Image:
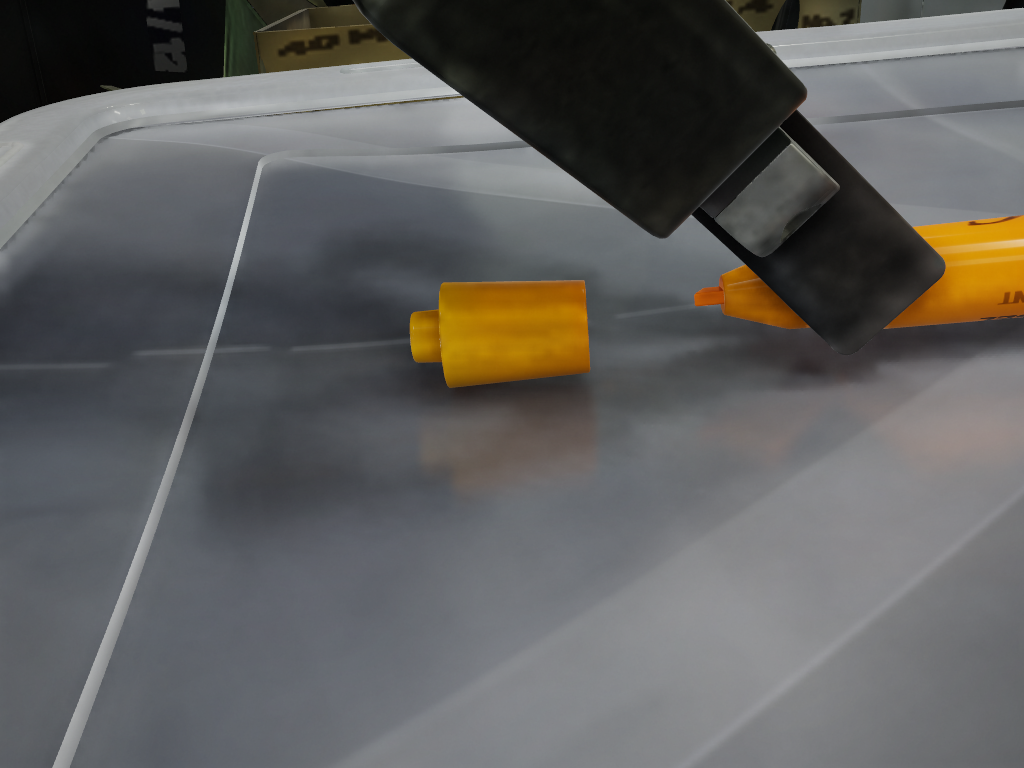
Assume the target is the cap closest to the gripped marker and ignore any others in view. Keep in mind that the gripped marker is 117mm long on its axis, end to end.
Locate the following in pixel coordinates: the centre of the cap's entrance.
[587, 326]
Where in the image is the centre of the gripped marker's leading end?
[693, 298]
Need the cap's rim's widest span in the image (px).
79 px
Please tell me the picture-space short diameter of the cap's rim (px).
1 px
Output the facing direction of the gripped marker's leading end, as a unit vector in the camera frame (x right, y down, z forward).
[-0.99, 0.09, 0.04]
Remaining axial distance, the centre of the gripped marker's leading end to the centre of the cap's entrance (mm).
18.4 mm
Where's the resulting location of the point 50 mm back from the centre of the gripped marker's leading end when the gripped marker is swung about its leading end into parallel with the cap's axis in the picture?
[989, 279]
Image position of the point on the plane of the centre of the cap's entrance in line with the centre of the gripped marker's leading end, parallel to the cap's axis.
[586, 305]
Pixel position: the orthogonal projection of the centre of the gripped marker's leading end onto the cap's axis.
[694, 319]
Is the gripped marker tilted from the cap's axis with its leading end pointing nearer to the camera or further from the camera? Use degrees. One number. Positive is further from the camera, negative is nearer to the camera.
-1.1
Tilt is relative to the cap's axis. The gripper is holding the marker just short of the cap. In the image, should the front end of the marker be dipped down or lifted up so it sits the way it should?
up
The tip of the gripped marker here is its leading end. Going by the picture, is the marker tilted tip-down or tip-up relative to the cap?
tip-down
